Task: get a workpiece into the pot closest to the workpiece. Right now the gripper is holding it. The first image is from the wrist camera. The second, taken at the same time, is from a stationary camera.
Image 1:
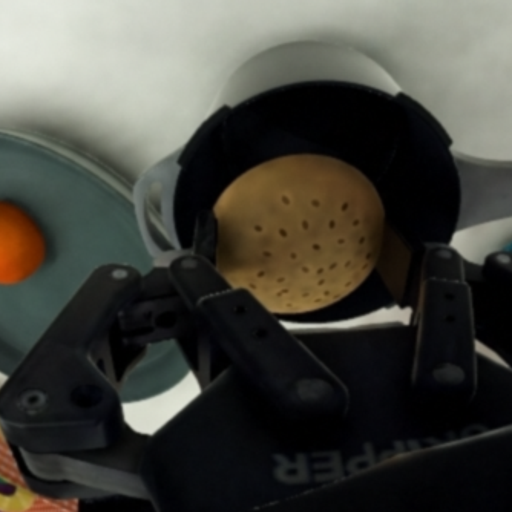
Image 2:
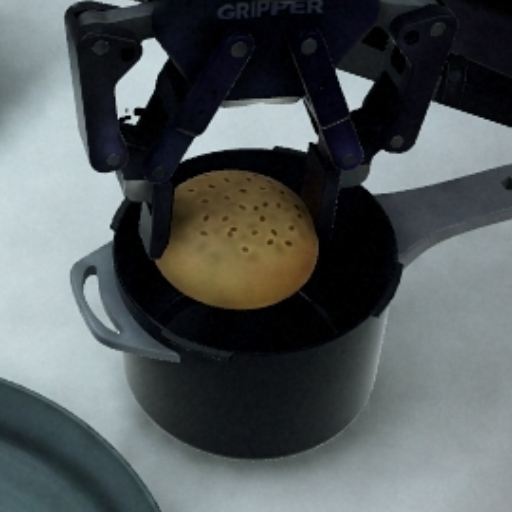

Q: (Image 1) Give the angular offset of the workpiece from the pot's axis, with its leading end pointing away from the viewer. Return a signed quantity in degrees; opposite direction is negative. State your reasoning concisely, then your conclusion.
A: Leading end at (295, 232)
20 mm back along its center line: (302, 267)
If it were straight, that would be at (296, 266)
The difference has a component of 0.9 px away from the viewer
At about 2.2 px/mm, that's 0.9 / 2.2 = 0.4 mm
Its rear end leans asin(0.4 / 20) = 1° that way, so its leading end points toward the viewer
Answer: -1
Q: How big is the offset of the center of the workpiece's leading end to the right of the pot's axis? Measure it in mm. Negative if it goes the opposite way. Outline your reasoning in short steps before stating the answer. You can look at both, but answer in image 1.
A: Leading end at (295, 232), pot at (319, 223)
Gap along the axis ≈ 4.0 mm
Pushed straight in, it lands at (295, 226)
Its miss has a component of 23.6 px to the left
Scale that way ≈ 2.59 px/mm
Offset = 23.6 / 2.59 = 9.1 mm
Answer: -9.1
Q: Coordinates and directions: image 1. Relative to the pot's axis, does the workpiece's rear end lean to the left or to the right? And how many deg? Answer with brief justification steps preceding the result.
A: Leading end at (295, 232)
20 mm back along its center line: (302, 267)
If it were straight, that would be at (296, 266)
The difference has a component of 5.6 px to the right
At about 2.92 px/mm, that's 5.6 / 2.92 = 1.9 mm
Its rear end leans asin(1.9 / 20) = 5° that way, so its leading end points to the left
Answer: Right, 5 deg
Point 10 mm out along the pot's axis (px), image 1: (320, 239)
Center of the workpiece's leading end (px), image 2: (233, 247)
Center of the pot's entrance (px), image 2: (253, 246)
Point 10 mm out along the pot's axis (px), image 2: (254, 229)
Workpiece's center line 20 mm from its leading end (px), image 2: (239, 212)
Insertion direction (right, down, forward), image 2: [0.07, 0.67, 0.73]
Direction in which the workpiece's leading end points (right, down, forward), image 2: [-0.03, 0.68, 0.73]
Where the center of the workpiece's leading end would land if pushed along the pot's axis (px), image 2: (233, 253)
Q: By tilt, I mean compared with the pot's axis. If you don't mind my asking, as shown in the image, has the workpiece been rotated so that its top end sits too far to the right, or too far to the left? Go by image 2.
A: Its top end sits 6° too far to the right.
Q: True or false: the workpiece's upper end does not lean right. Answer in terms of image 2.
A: false
